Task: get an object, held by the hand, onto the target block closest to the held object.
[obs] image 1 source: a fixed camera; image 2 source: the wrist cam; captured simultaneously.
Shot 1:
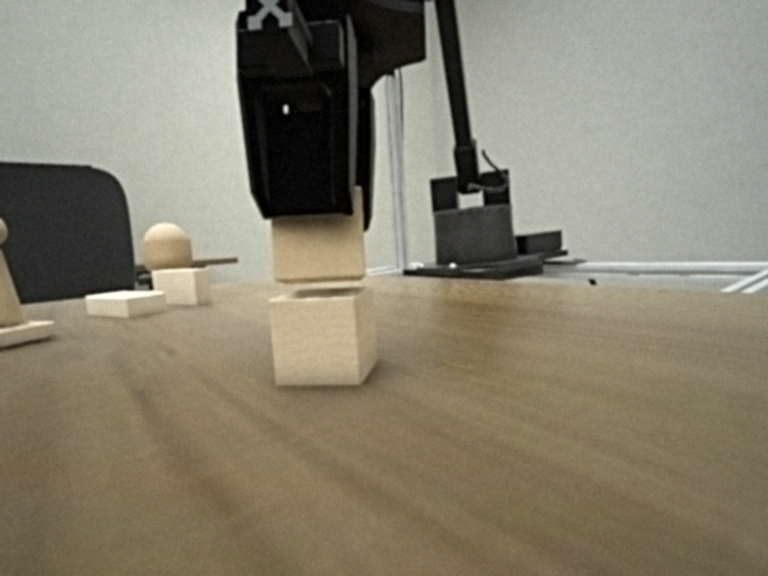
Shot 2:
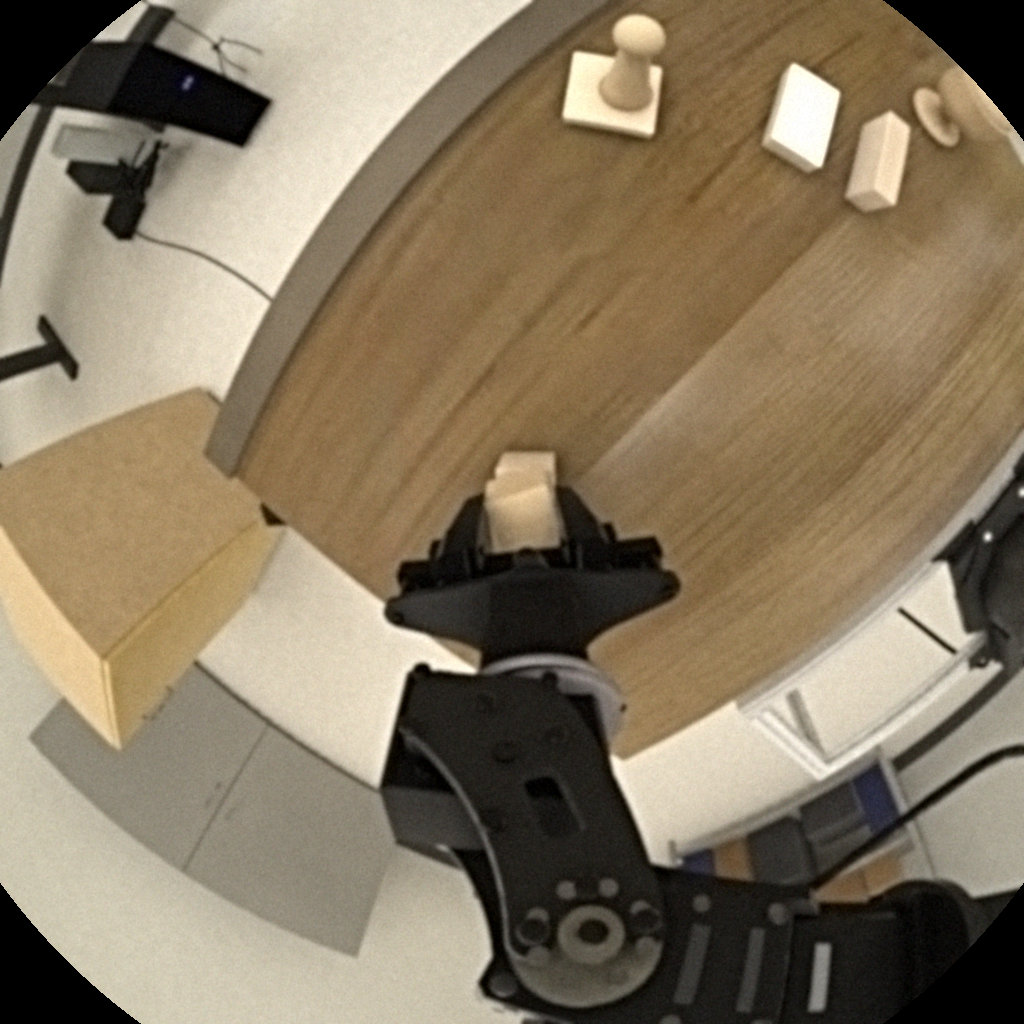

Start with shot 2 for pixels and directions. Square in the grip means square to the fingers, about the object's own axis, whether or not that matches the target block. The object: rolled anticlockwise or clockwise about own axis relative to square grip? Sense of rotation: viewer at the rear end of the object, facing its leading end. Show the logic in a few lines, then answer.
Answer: Across its leading end, its midline runs from (496, 506) to (550, 489)
Square in the fingers, that would run from (495, 501) to (551, 495)
So it's rolled about 12° anticlockwise
Answer: anticlockwise

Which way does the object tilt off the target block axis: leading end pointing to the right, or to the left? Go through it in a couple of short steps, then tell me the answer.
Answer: Leading end at (523, 498)
20 mm back along its center line: (524, 515)
If it were straight, that would be at (518, 516)
The difference has a component of 5.5 px to the right
At about 2.21 px/mm, that's 5.5 / 2.21 = 2.5 mm
Its rear end leans asin(2.5 / 20) = 7° that way, so its leading end points to the left
Answer: left

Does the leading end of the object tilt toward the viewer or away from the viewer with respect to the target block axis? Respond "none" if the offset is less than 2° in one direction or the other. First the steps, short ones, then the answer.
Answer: Leading end at (523, 498)
20 mm back along its center line: (524, 515)
If it were straight, that would be at (518, 516)
The difference has a component of 1.9 px toward the viewer
At about 1.97 px/mm, that's 1.9 / 1.97 = 1.0 mm
Its rear end leans asin(1.0 / 20) = 3° that way, so its leading end points away from the viewer
Answer: away

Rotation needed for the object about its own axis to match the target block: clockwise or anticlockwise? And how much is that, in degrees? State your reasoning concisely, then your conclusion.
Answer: Across its leading end, its midline runs from (496, 506) to (550, 489)
Matched to the target block, that would run from (495, 499) to (551, 497)
So it's rolled about 16° anticlockwise
Answer: clockwise, 16°

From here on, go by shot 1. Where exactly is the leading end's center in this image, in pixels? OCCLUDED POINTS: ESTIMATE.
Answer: (322, 280)

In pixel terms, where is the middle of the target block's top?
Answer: (324, 292)

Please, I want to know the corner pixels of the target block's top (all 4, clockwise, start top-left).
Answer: (267, 300), (299, 289), (373, 285), (354, 296)

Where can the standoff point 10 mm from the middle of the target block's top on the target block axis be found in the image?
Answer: (321, 263)

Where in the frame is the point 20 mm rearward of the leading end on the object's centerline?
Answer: (319, 221)

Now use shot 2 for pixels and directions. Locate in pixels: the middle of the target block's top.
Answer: (524, 495)

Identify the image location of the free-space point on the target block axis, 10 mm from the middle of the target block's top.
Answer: (522, 503)

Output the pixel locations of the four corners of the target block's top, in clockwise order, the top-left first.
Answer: (495, 469), (552, 469), (553, 521), (498, 520)

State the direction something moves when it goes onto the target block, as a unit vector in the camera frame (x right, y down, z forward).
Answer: [0.13, -0.43, 0.89]

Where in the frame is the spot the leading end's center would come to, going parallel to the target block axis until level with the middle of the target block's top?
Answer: (524, 495)

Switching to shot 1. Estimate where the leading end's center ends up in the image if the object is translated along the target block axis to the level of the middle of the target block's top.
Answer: (323, 292)

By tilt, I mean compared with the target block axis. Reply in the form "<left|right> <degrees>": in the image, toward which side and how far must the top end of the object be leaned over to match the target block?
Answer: left 2

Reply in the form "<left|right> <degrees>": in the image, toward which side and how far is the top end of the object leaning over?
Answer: right 2
